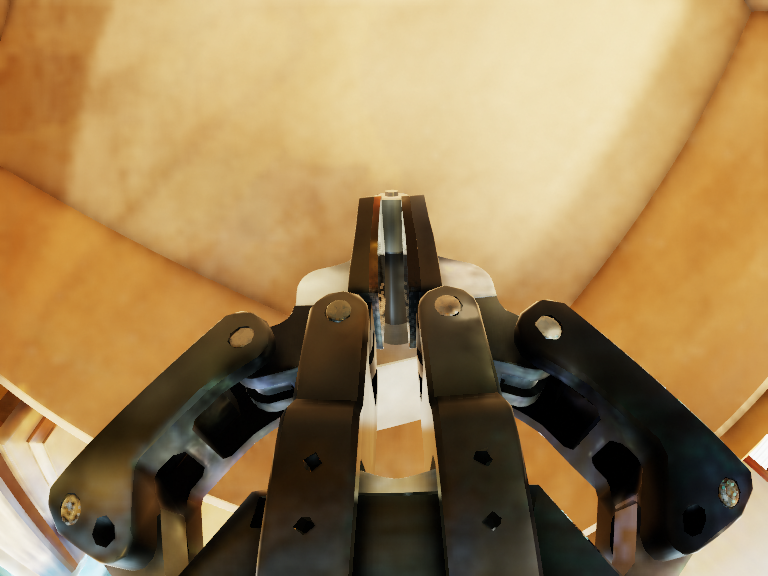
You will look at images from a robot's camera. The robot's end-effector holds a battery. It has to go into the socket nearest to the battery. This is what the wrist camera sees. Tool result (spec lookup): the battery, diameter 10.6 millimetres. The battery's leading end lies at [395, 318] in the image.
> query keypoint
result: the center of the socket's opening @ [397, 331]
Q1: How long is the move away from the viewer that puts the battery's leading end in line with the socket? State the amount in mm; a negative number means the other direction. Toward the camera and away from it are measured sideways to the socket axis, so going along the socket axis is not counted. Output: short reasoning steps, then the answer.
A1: Leading end at [395, 318], socket at [397, 331]
Gap along the axis ≈ 7.7 mm
Pushed straight in, it lands at [396, 336]
Its miss has a component of 4.5 px toward the viewer
Scale that way ≈ 1.66 px/mm
Offset = 4.5 / 1.66 = 2.7 mm
So: +2.7
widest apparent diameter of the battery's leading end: 31 px
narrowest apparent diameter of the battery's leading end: 17 px
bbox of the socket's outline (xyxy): [376, 320, 418, 345]
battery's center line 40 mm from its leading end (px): [392, 204]
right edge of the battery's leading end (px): [411, 317]
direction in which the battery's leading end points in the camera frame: [0.04, 0.87, 0.48]
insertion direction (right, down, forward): [0.05, 0.87, 0.49]
